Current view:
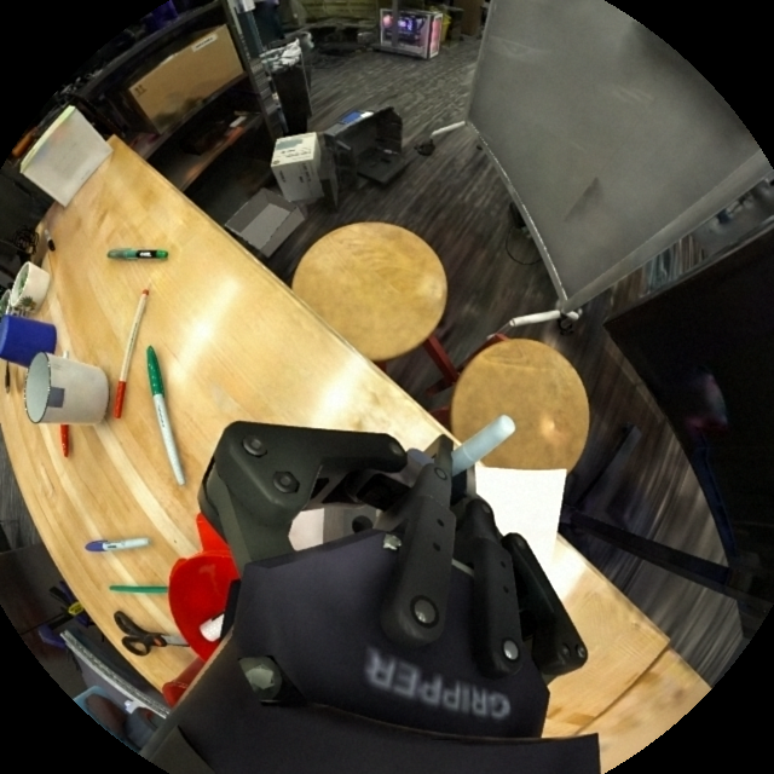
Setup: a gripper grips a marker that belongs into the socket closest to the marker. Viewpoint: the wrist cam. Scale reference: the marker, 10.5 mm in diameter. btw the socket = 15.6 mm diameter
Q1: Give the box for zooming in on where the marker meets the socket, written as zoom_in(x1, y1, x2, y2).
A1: zoom_in(290, 450, 420, 580)
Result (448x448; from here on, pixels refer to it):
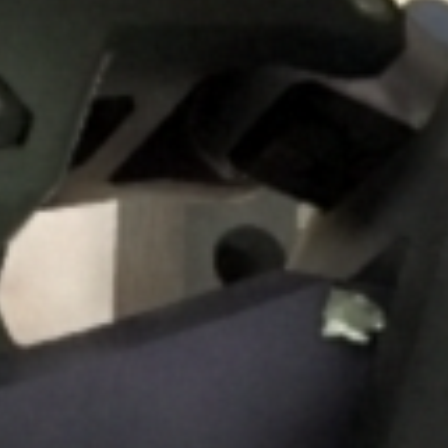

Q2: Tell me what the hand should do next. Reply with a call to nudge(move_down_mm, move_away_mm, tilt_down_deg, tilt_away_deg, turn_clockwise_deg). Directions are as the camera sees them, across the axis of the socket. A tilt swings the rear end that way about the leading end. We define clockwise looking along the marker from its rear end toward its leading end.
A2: nudge(1.8, -2.0, 2, -1, 0)

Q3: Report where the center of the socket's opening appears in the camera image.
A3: [251, 263]

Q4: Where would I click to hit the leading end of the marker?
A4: [300, 227]

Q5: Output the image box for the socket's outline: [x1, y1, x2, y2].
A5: [213, 225, 288, 302]

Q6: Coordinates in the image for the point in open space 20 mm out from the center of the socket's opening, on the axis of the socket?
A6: [299, 239]

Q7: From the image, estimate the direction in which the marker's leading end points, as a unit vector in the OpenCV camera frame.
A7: [-0.48, 0.61, 0.63]

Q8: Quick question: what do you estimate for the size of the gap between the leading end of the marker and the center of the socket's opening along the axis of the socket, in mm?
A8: 18.9

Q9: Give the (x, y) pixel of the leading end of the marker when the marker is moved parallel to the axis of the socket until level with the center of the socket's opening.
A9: [255, 251]
